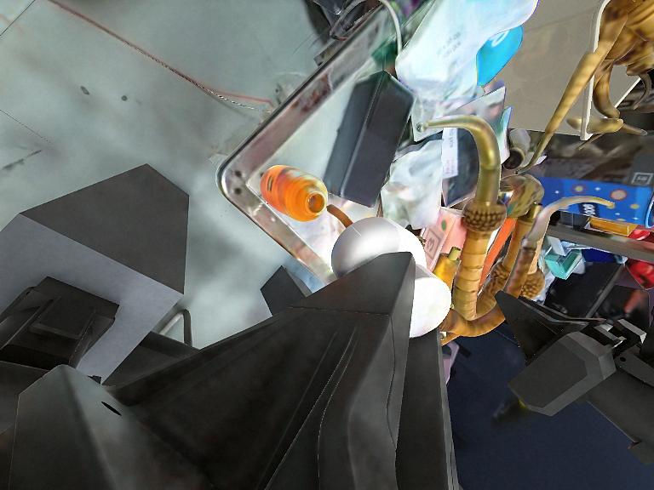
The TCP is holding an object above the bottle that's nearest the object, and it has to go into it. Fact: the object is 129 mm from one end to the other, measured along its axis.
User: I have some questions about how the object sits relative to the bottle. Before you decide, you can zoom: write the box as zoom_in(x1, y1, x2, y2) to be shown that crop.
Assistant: zoom_in(280, 150, 380, 250)
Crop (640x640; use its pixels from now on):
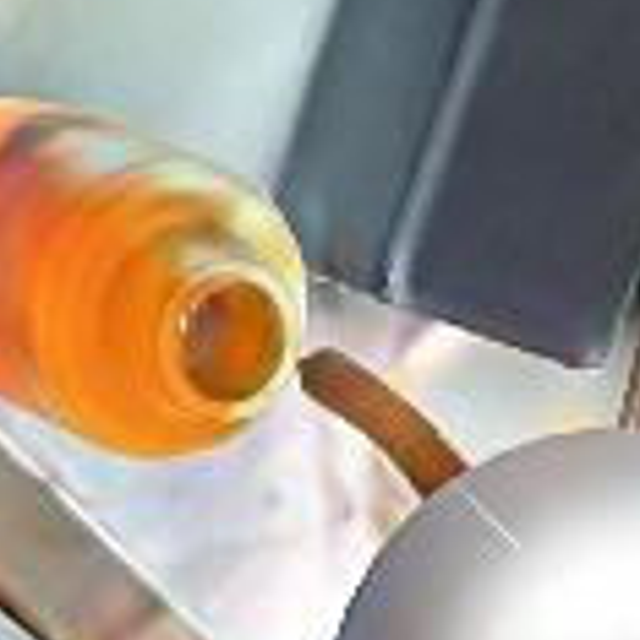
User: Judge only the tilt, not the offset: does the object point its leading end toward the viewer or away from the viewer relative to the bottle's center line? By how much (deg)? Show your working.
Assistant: Leading end at (324, 373)
50 mm back along its center line: (437, 492)
If it were straight, that would be at (568, 483)
The difference has a component of 102.0 px toward the viewer
At about 8.28 px/mm, that's 102.0 / 8.28 = 12.3 mm
Its tail end leans asin(12.3 / 50) = 14° that way, so its leading end points away from the viewer
=> 14° away
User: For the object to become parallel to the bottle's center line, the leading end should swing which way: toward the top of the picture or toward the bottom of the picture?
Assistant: down
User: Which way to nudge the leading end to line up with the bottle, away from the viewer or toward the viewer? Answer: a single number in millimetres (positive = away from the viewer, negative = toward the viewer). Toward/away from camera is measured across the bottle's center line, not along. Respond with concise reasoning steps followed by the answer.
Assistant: Leading end at (324, 373), bottle at (233, 343)
Gap along the axis ≈ 9.2 mm
Pushed straight in, it lands at (290, 358)
Its miss has a component of 57.8 px away from the viewer
Scale that way ≈ 7.0 px/mm
Offset = 57.8 / 7.0 = 8.3 mm
=> -8.3
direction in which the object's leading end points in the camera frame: [-0.20, -0.36, 0.91]
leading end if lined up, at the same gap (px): (266, 358)
